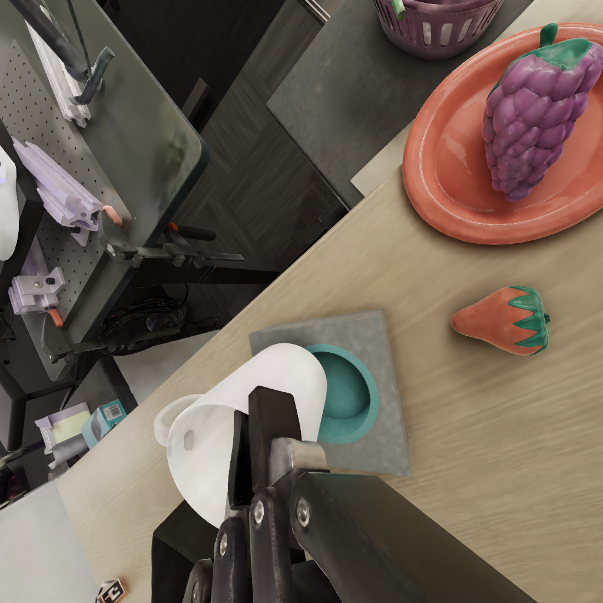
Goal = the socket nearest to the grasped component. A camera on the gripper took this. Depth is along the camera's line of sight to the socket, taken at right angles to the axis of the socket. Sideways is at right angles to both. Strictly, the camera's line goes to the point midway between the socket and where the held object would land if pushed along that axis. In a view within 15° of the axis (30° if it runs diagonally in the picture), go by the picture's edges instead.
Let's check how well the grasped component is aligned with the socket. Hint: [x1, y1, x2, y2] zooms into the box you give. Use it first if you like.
[190, 250, 410, 470]
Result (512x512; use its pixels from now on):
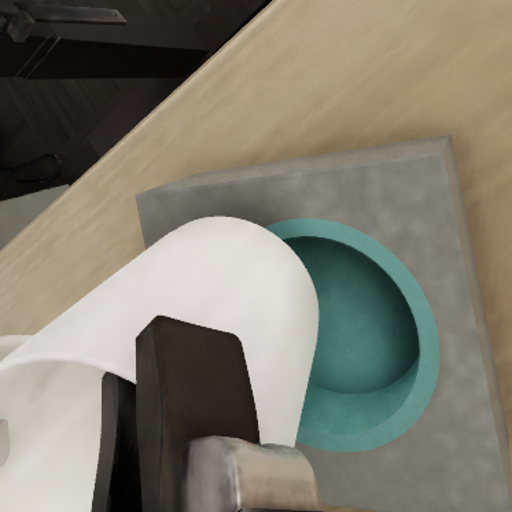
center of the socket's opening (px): [317, 335]
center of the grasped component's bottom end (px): [229, 303]
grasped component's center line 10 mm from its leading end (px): [219, 319]
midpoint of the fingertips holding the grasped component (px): [170, 351]
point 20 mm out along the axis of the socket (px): [298, 365]
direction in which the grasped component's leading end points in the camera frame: [0.27, -0.20, 0.94]
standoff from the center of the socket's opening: 0.0069 m
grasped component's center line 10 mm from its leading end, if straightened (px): [216, 315]
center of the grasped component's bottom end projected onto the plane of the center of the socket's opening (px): [238, 295]
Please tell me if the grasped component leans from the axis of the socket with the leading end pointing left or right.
left
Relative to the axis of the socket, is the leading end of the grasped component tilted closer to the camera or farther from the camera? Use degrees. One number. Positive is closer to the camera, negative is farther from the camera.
+1
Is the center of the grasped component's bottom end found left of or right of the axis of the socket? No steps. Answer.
left
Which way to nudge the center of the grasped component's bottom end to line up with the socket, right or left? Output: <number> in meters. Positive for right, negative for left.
+0.0294
